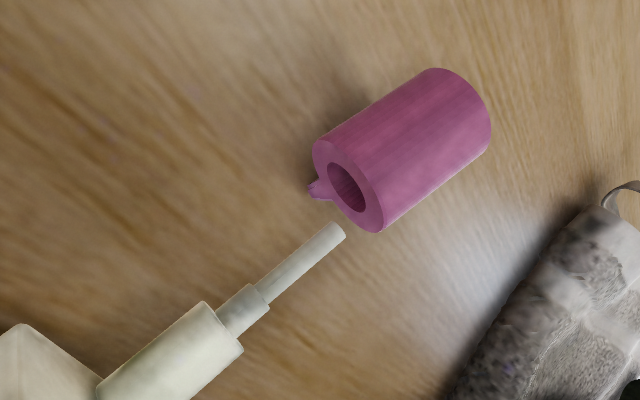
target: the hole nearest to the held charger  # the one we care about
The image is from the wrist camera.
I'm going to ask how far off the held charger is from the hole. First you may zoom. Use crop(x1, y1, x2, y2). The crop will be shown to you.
crop(180, 130, 450, 400)
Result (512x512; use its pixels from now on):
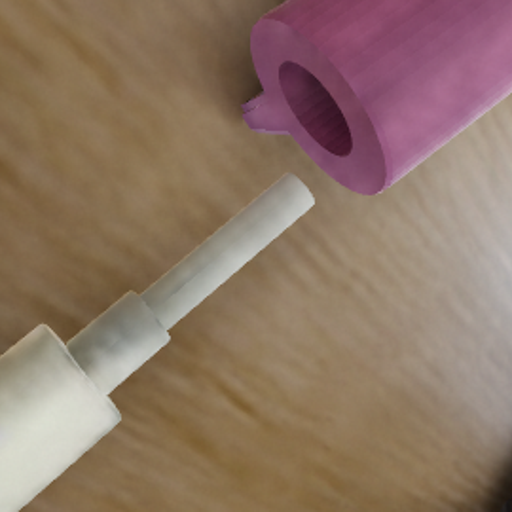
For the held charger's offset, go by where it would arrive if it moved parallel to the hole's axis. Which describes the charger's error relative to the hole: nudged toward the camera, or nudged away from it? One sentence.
It's nudged toward the camera.
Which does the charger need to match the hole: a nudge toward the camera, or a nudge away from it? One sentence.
It needs a nudge away from the camera.
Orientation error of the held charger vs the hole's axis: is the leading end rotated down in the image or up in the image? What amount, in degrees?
up, 3°
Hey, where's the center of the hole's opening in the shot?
(314, 109)
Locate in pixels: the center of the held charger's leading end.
(300, 188)
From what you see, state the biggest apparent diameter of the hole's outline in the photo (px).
113 px
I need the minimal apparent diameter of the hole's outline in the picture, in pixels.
41 px
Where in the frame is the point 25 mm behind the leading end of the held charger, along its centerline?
(67, 383)
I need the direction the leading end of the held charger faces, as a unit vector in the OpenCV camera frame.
[0.75, -0.60, 0.29]
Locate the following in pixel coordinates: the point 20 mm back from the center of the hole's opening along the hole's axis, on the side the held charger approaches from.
(133, 237)
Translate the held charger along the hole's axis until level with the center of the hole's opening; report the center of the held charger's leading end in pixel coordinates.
(350, 151)
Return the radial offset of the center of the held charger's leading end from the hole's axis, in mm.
5.1 mm
